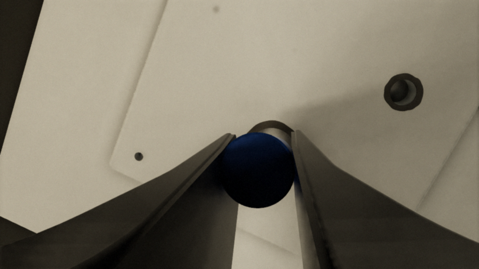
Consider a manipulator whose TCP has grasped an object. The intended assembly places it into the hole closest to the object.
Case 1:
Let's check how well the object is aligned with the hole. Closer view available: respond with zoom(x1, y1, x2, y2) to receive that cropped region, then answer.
zoom(160, 69, 360, 269)
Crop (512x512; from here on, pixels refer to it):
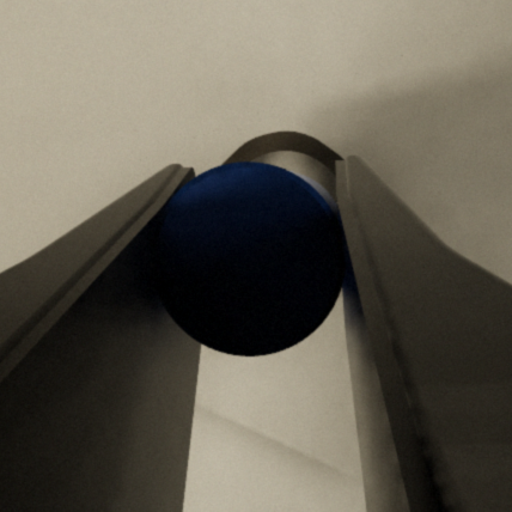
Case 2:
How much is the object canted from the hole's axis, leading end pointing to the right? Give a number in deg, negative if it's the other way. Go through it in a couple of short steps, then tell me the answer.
Leading end at [282, 231]
30 mm back along its center line: [263, 244]
If it were straight, that would be at [267, 309]
The difference has a component of 5.2 px to the left
At about 9.76 px/mm, that's 5.2 / 9.76 = 0.5 mm
Its rear end leans asin(0.5 / 30) = 1° that way, so its leading end points to the right
Final answer: 1
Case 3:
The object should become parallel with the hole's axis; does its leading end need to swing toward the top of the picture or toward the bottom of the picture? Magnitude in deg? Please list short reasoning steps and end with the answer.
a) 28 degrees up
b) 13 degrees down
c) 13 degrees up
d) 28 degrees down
Leading end at [282, 231]
30 mm back along its center line: [263, 244]
If it were straight, that would be at [267, 309]
The difference has a component of 63.1 px toward the top of the picture
At about 9.32 px/mm, that's 63.1 / 9.32 = 6.8 mm
Its rear end leans asin(6.8 / 30) = 13° that way, so its leading end points toward the bottom of the picture
Final answer: c
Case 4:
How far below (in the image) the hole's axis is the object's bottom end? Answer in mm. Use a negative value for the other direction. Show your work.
Leading end at [282, 231], hole at [285, 210]
Gap along the axis ≈ 9.9 mm
Pushed straight in, it lands at [285, 213]
Its miss has a component of 3.1 px toward the bottom of the picture
Scale that way ≈ 6.82 px/mm
Offset = 3.1 / 6.82 = 0.5 mm
Final answer: 0.5
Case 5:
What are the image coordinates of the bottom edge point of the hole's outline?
[284, 268]
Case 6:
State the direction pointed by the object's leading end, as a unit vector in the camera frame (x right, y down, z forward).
[0.14, 0.02, 0.99]
